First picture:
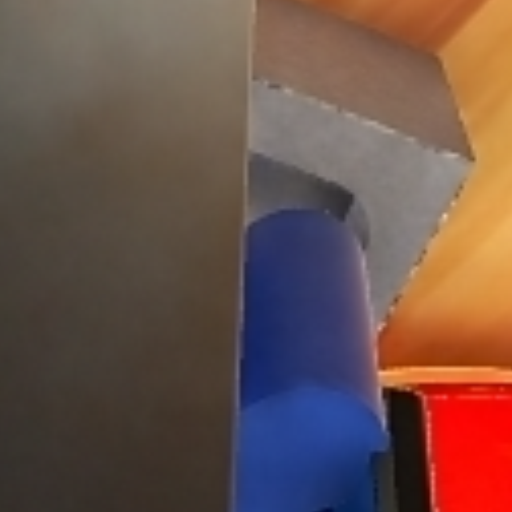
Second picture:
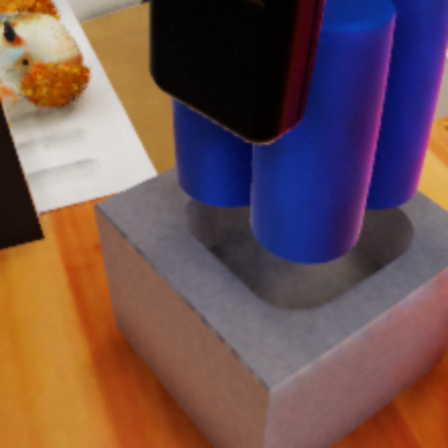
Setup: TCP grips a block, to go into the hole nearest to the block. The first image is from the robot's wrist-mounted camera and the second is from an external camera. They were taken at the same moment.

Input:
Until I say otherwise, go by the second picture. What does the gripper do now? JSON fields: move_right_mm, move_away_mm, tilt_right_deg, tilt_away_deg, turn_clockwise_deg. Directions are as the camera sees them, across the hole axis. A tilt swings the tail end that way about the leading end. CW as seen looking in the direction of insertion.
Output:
{"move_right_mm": 0.7, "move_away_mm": 0.5, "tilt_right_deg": -1, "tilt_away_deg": 1, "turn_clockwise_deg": 7}
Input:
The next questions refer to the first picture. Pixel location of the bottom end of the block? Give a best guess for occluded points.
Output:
(214, 303)
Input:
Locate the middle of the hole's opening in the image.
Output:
(219, 263)
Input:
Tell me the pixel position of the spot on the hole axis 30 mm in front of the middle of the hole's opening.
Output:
(219, 387)
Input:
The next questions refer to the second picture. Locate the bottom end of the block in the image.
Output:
(299, 174)
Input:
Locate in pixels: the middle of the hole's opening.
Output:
(299, 220)
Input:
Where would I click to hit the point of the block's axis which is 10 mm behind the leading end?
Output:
(303, 128)
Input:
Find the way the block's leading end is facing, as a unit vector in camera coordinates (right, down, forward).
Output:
[0.10, 0.68, 0.72]
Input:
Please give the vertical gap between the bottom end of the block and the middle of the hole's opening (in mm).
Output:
11
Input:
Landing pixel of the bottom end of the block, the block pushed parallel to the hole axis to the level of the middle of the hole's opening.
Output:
(295, 222)
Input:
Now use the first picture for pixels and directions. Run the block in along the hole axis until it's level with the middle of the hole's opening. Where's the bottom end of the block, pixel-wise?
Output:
(214, 260)
